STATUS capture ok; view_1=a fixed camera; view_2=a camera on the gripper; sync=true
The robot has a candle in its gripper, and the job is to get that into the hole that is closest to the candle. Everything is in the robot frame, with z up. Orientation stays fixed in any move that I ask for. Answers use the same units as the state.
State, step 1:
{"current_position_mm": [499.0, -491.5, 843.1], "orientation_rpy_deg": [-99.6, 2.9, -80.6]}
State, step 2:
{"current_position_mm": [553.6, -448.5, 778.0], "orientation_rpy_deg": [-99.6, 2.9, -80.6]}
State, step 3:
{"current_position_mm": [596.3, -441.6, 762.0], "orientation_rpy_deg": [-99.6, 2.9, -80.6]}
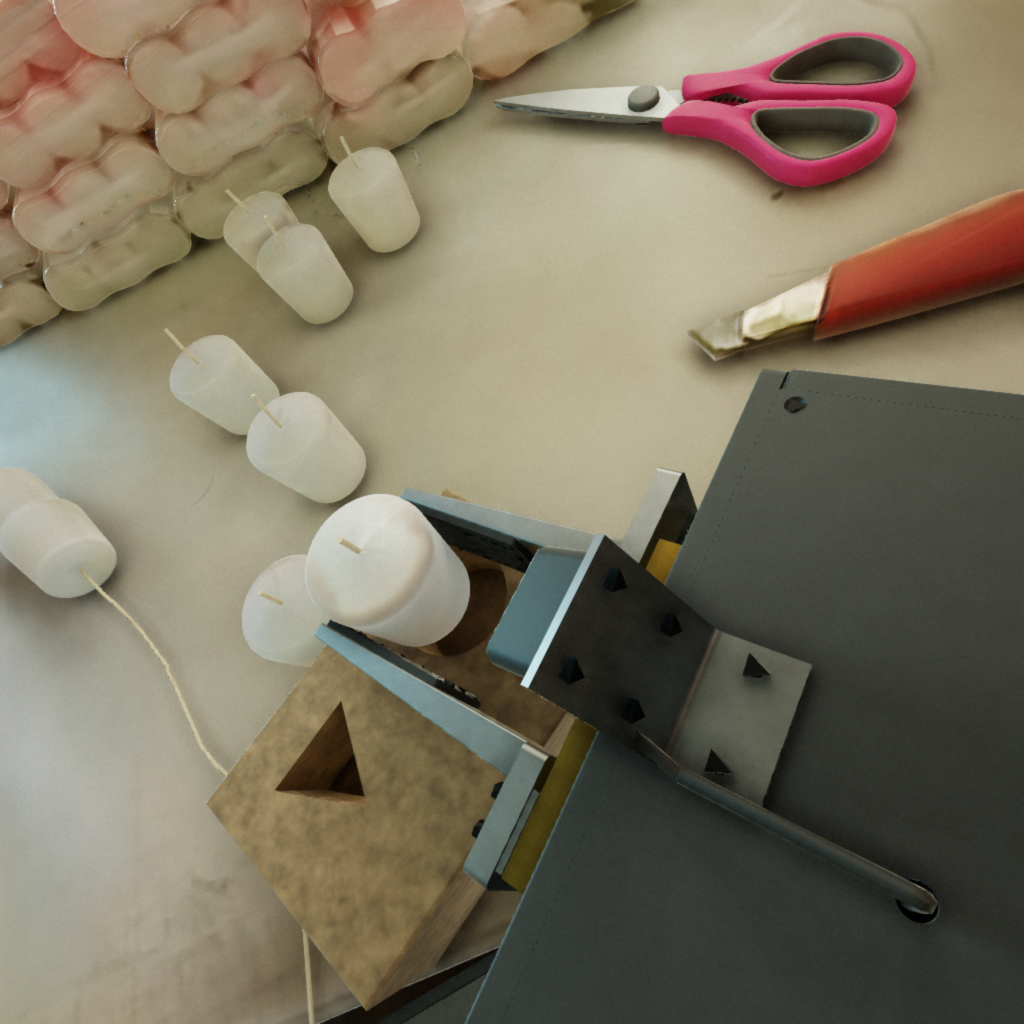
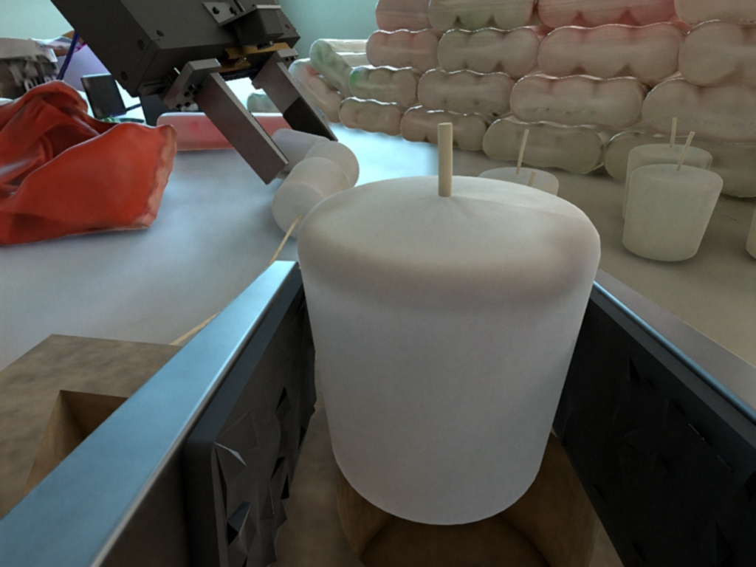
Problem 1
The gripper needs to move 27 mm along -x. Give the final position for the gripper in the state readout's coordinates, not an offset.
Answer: [569.3, -441.6, 762.0]
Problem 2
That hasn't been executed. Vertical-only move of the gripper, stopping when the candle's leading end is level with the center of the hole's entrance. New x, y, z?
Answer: [596.3, -441.6, 761.4]
